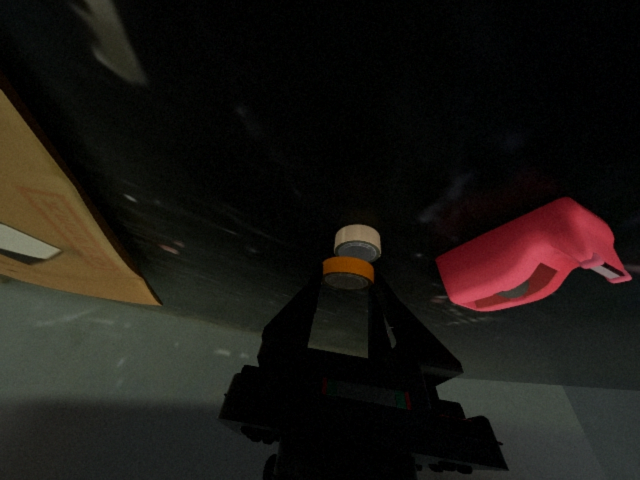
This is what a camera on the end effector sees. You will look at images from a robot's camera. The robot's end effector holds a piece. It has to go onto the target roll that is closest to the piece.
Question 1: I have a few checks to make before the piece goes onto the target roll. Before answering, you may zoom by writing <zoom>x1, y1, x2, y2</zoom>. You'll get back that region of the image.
<zoom>300, 200, 410, 310</zoom>
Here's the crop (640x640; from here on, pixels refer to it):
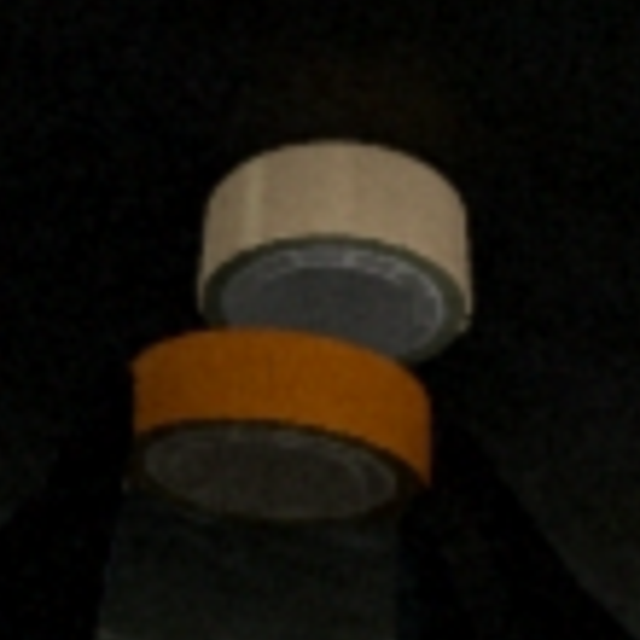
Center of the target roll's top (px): (330, 311)
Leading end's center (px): (274, 395)
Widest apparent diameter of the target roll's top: 270 px
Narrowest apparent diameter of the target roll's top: 143 px
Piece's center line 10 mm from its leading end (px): (269, 461)
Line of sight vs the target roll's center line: 58°
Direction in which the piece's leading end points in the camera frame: [0.14, -0.85, 0.51]
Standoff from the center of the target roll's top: 19.6 mm
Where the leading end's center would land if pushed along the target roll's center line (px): (280, 282)

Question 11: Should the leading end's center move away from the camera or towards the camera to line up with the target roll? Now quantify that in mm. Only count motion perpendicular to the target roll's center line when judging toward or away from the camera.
Away, 7.4 mm

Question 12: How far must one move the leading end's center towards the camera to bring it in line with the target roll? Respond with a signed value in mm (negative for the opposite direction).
-7.4
